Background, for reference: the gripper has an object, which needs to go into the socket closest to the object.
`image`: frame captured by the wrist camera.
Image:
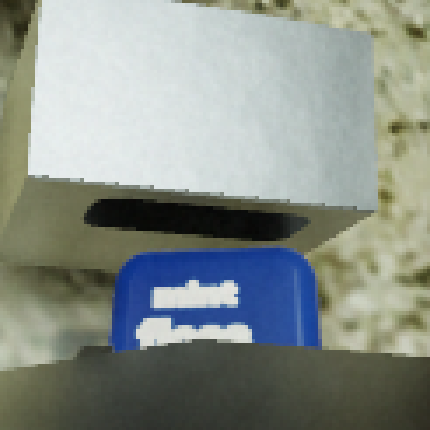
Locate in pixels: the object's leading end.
[217, 261]
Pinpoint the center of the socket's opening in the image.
[195, 221]
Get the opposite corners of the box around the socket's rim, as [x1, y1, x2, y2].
[82, 198, 308, 240]
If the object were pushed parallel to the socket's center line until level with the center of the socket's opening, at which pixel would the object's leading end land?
[218, 211]
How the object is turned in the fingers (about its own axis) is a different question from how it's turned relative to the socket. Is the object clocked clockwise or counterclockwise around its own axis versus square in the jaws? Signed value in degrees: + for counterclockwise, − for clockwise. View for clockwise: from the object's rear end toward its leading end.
7
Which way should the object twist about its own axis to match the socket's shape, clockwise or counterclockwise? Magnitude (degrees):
clockwise, 23 deg
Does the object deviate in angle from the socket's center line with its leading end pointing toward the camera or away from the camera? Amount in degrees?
away, 14 deg
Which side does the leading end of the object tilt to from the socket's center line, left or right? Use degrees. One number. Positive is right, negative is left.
0
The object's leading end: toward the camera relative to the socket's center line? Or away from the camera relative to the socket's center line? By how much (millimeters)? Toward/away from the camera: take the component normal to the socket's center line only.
Hard to tell from this view: somewhere between 10.0 mm toward and 1.0 mm away. I'd look again from closer, or from another side.
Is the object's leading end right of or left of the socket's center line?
right
